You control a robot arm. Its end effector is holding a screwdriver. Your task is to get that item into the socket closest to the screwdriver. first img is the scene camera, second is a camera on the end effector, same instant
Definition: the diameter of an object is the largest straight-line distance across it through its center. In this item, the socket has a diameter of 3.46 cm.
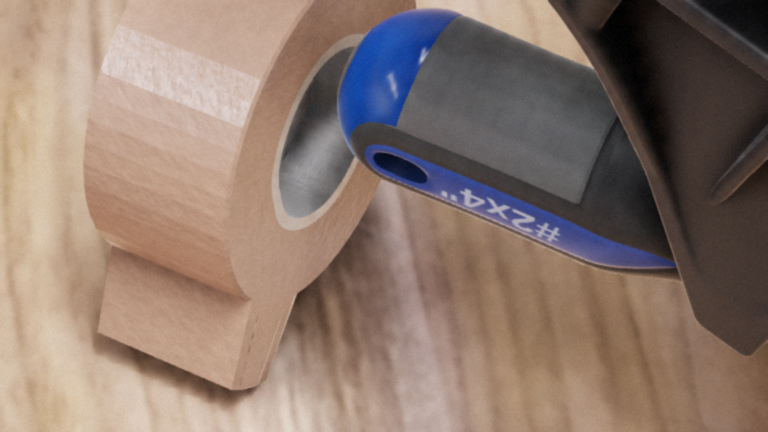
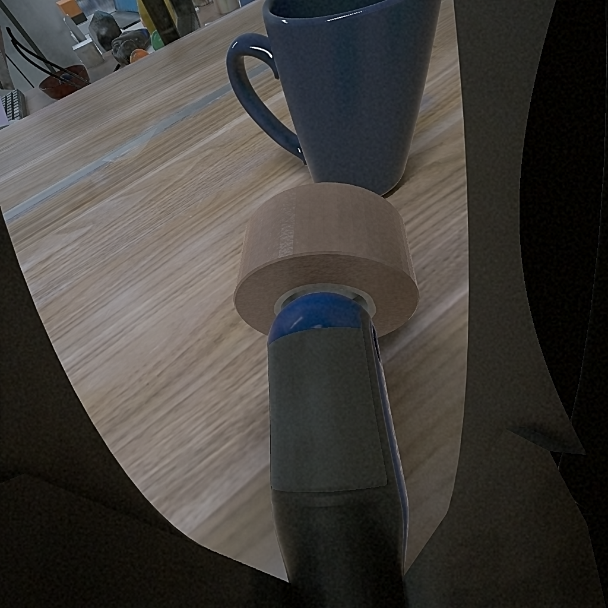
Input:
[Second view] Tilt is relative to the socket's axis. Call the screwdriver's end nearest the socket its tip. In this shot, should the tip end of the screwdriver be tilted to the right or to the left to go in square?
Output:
It should be tilted to the right.
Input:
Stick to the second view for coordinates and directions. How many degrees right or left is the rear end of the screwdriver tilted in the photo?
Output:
6° right.
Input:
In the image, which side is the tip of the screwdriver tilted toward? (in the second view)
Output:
Left
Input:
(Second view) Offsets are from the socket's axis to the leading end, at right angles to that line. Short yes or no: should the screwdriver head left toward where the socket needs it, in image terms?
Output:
No
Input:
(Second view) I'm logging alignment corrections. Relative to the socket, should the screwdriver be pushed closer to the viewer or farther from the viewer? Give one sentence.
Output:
It should be pushed farther from the viewer.
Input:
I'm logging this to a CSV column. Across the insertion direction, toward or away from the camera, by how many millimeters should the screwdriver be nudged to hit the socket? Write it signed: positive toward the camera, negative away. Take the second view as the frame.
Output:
-18
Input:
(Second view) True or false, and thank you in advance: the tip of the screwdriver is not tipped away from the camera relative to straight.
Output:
True
